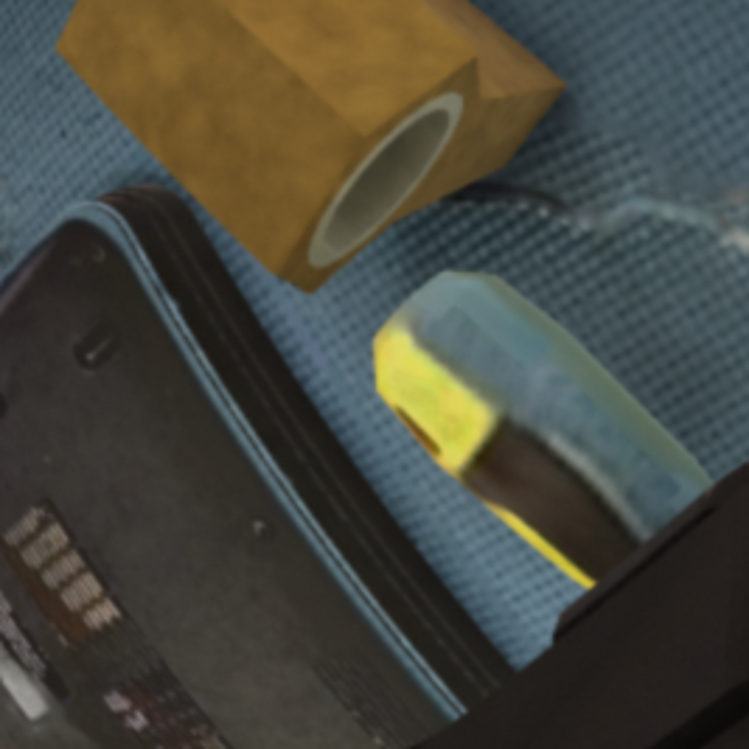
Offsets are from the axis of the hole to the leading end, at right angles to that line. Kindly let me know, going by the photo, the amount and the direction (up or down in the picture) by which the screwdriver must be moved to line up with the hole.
Up, 11.0 mm
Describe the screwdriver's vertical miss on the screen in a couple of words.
Too far down
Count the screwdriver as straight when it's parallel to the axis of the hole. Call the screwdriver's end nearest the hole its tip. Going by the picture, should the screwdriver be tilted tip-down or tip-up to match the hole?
tip-down
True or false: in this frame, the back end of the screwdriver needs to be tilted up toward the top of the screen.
True
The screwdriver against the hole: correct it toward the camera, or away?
away
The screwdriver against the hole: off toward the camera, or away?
toward the camera
